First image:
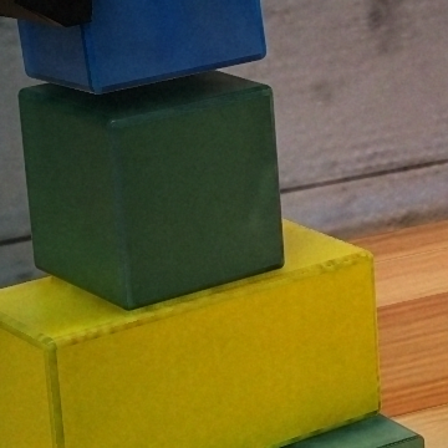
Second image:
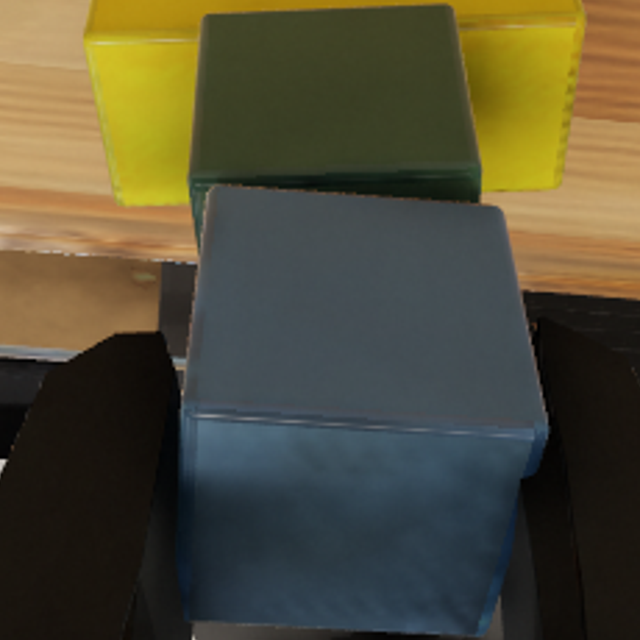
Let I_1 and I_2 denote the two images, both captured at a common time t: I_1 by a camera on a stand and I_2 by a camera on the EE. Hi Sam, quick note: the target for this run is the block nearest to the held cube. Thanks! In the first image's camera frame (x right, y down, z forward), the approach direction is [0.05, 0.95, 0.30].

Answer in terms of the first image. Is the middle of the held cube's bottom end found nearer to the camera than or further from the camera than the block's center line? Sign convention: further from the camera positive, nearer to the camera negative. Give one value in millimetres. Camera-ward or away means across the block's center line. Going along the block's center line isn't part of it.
-0.2

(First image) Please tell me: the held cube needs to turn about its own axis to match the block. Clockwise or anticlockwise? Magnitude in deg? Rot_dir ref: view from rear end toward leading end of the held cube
Anticlockwise, 7°

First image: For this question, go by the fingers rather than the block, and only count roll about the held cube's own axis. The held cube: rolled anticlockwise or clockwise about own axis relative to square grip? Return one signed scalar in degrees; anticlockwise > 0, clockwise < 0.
-8

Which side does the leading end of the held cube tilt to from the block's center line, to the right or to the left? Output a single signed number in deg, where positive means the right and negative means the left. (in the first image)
4

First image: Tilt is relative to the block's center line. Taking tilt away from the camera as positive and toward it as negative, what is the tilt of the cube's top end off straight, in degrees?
+5°

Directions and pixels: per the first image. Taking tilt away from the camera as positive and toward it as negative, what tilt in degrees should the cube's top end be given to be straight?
-5°

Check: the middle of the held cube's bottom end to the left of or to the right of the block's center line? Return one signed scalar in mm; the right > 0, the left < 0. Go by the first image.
0.4
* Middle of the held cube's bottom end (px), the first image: (145, 69)
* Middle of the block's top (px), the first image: (143, 85)
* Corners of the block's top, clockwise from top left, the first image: (13, 87), (173, 54), (276, 84), (110, 121)
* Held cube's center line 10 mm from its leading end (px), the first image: (135, 5)
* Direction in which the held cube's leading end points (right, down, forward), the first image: [0.12, 0.96, 0.23]
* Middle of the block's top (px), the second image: (338, 279)
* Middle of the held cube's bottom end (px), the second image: (342, 300)
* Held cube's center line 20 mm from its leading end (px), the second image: (345, 447)
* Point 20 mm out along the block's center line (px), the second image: (345, 434)
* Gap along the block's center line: 2.6 mm
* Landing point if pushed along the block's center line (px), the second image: (341, 282)
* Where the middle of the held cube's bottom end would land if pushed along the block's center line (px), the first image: (146, 86)

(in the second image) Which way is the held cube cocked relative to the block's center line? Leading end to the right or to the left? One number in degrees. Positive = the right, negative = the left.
1
